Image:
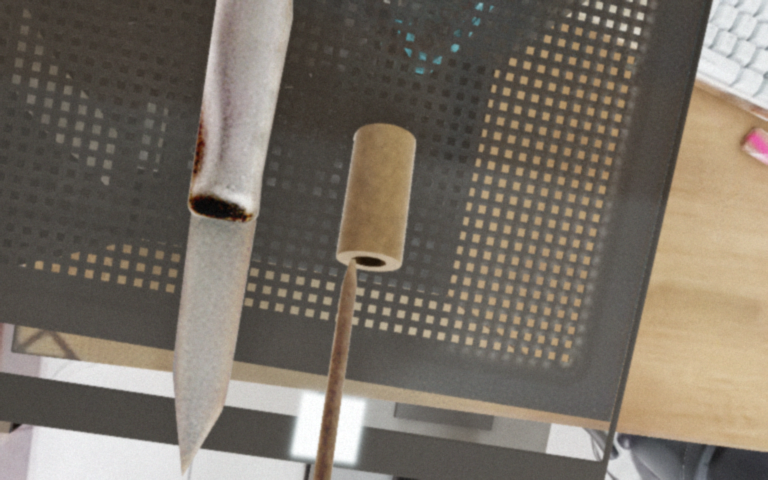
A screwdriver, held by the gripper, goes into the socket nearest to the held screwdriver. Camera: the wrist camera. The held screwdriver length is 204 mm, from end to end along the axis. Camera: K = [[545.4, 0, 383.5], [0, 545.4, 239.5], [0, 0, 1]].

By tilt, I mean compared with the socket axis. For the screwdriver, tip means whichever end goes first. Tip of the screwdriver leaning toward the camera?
No
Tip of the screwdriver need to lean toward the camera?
Yes
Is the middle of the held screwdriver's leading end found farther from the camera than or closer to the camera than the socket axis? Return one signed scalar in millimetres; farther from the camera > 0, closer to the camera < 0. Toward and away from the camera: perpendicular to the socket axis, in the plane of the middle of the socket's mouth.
-6.6
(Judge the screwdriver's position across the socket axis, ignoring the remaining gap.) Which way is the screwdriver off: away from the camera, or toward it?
toward
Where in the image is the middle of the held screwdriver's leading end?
(353, 260)
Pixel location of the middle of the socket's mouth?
(368, 261)
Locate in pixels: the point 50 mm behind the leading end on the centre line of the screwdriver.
(324, 454)
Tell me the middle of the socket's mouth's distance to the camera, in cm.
15.7 cm
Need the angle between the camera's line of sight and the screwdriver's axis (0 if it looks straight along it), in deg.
66°
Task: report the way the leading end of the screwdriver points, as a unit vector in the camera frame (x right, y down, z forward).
[0.11, -0.89, 0.44]
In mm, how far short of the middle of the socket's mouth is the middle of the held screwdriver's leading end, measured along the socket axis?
2.1 mm
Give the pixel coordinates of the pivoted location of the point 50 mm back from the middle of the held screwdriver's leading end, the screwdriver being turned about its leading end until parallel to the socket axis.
(324, 454)
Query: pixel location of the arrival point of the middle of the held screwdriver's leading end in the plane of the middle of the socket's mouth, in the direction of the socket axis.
(354, 252)
